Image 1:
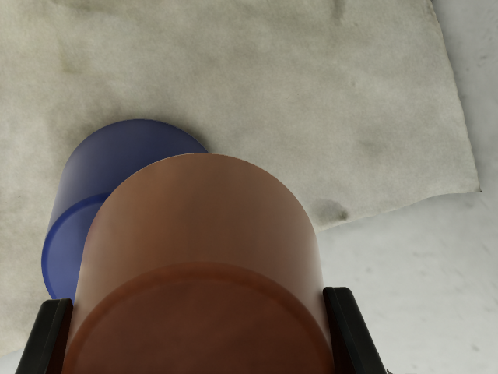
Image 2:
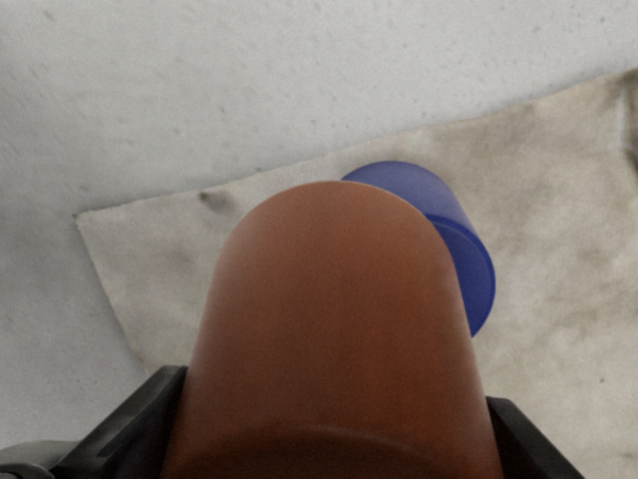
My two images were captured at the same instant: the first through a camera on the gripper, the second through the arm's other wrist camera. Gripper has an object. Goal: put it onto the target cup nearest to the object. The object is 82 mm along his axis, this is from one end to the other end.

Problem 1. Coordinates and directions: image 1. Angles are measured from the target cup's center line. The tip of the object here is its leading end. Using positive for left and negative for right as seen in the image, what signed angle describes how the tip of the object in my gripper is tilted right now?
-2°
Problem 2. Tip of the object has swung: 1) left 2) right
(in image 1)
2
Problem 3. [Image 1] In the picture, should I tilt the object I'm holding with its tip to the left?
Yes
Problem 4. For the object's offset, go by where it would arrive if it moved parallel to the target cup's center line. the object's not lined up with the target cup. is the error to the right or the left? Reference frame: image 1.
to the right
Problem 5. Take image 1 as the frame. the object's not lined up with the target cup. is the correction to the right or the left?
to the left
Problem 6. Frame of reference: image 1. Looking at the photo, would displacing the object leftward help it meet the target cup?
Yes
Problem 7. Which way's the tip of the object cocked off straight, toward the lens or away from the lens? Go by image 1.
Away
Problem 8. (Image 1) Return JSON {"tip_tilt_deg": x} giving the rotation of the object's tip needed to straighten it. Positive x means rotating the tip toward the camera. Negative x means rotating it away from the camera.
{"tip_tilt_deg": 6}
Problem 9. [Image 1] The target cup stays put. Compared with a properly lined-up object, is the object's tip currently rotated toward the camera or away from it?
The tip is rotated 6° away from the camera.
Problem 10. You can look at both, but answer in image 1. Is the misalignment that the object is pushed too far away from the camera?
No
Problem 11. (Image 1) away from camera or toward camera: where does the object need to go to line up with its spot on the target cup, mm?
away from camera, 7 mm
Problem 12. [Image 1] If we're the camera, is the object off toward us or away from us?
toward us
